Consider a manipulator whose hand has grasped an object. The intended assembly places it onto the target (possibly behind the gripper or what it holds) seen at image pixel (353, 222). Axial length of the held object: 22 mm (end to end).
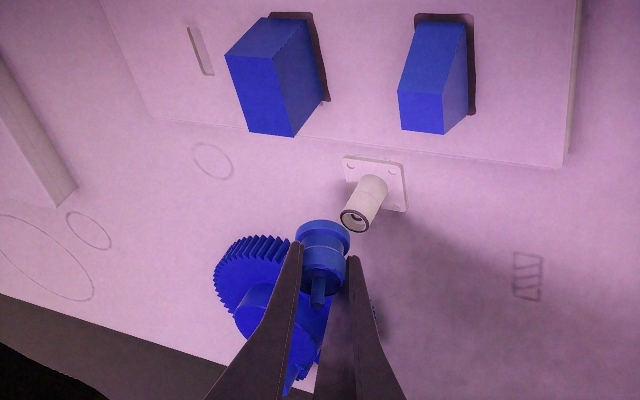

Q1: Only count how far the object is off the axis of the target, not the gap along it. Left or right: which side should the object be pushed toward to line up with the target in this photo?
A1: right

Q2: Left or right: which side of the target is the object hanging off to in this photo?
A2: left

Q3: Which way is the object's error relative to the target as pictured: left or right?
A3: Left

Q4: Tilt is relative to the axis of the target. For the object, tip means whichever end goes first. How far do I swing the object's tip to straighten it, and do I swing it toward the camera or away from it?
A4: 7°, toward the camera

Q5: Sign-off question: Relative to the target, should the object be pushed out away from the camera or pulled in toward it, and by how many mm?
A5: In toward the camera, 5.0 mm

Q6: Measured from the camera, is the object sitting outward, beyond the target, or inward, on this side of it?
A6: Outward

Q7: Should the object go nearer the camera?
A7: Yes

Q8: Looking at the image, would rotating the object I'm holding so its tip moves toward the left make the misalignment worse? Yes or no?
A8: Yes

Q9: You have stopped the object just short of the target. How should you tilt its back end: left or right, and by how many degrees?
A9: Left, 19°
